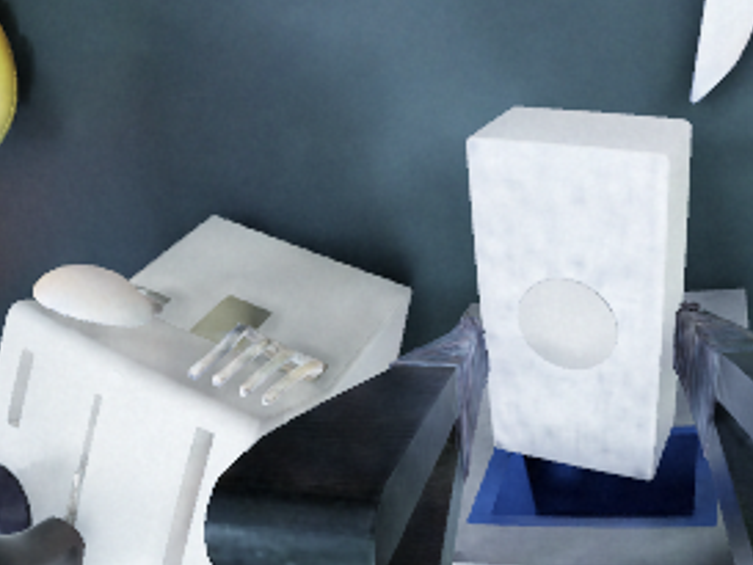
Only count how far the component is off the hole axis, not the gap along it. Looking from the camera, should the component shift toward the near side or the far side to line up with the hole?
Near side

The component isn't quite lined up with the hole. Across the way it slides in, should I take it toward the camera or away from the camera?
toward

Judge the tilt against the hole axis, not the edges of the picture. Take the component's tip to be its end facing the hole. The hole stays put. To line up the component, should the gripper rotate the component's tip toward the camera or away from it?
Rotate the tip 3° toward the camera.

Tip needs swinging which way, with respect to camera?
Toward the camera.

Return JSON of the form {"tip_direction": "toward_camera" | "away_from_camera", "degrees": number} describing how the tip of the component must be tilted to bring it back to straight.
{"tip_direction": "toward_camera", "degrees": 3}

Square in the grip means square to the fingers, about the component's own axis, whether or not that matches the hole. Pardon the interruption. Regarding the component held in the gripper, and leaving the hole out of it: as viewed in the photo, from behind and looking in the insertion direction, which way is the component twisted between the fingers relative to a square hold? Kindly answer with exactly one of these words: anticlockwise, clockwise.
clockwise

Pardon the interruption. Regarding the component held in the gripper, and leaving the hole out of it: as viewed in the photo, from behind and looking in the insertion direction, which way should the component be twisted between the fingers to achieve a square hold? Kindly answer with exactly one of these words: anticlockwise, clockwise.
anticlockwise

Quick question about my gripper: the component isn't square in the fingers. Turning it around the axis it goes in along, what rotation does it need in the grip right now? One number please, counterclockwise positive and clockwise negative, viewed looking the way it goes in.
20°

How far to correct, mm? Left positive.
-1.3 mm

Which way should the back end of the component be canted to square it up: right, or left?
It should be canted left.

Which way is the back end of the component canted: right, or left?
It's canted right.

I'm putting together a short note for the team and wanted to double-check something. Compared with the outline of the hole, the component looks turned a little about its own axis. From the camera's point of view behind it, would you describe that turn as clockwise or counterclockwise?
Clockwise

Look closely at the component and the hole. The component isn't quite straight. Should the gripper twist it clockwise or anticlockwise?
anticlockwise

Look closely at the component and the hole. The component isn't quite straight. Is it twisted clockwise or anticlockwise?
clockwise
